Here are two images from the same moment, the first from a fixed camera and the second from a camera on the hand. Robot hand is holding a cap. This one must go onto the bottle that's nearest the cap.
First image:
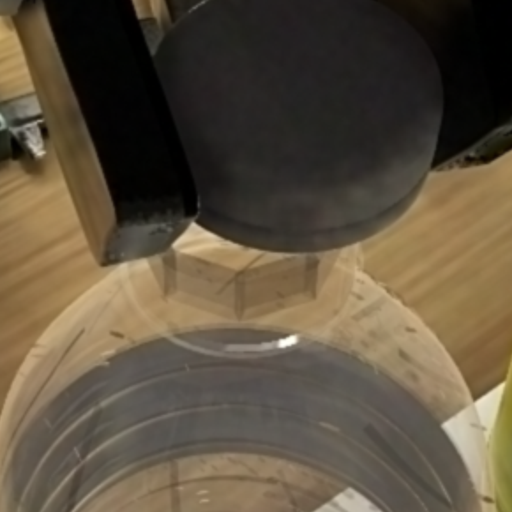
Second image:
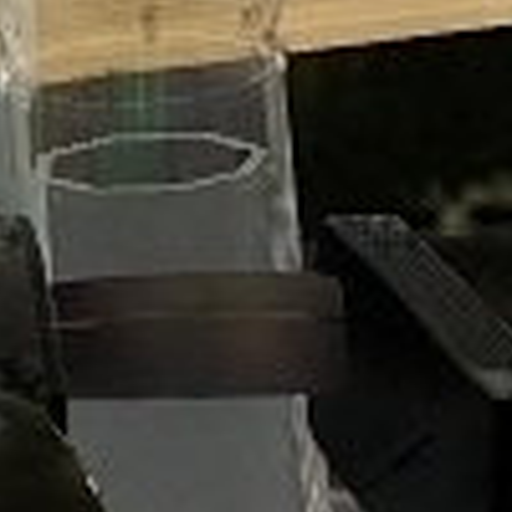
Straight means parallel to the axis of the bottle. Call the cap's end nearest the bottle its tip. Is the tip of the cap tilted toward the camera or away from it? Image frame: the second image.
toward

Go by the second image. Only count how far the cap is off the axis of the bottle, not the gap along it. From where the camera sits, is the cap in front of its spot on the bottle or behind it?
behind

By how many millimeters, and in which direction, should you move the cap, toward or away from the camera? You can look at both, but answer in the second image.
3.9 mm toward the camera

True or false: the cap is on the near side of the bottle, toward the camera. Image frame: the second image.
False

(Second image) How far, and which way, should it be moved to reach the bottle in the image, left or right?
2.4 mm left
